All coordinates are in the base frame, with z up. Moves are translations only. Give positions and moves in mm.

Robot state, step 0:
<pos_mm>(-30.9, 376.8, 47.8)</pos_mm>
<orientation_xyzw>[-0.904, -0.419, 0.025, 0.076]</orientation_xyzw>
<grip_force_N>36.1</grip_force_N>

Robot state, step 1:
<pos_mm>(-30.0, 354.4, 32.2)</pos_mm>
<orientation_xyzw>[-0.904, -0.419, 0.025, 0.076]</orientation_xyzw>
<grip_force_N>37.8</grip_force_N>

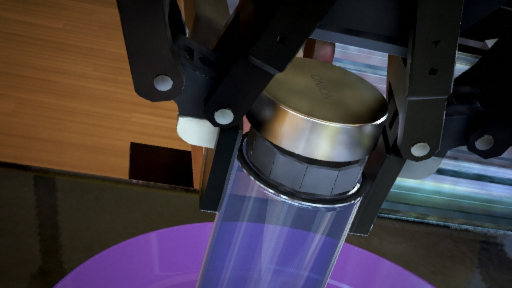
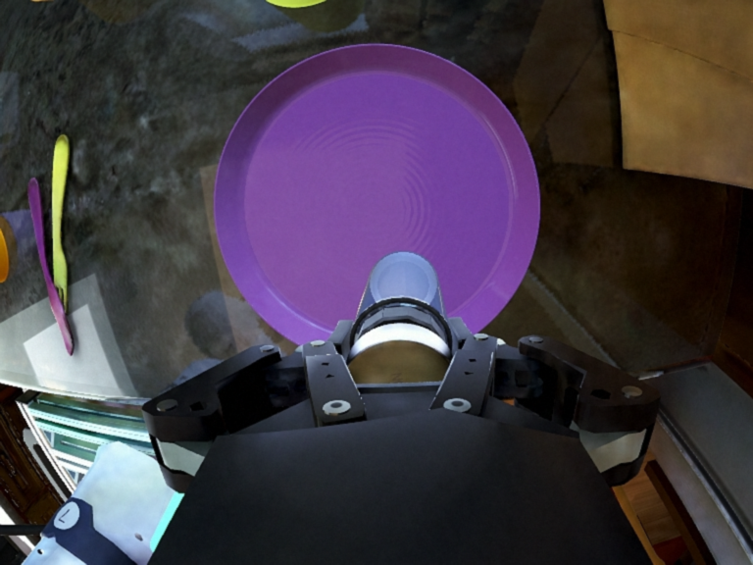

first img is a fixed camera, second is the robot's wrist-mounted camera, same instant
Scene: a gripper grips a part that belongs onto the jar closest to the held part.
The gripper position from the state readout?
(-30.0, 354.4, 32.2)
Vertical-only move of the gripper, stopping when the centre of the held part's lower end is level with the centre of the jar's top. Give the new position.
(-30.0, 354.4, 30.7)
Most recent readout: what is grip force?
37.8 N
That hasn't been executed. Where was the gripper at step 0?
(-30.9, 376.8, 47.8)
